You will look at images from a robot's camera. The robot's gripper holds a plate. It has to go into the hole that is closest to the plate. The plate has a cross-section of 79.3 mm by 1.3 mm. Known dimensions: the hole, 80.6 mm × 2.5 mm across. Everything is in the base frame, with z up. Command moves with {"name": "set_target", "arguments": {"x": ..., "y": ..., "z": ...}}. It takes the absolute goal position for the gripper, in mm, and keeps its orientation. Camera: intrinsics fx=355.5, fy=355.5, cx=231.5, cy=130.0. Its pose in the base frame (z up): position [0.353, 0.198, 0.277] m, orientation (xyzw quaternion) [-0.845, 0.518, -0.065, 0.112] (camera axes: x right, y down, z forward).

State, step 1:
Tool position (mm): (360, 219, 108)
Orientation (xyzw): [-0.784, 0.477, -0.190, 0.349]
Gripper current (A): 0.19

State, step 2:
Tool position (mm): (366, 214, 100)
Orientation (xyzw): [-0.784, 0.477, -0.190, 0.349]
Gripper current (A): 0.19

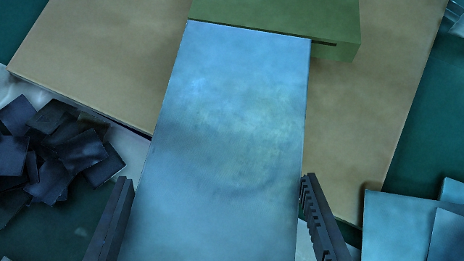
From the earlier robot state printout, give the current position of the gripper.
(366, 214, 100)

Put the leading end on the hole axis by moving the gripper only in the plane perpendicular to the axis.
{"name": "set_target", "arguments": {"x": 370, "y": 198, "z": 95}}
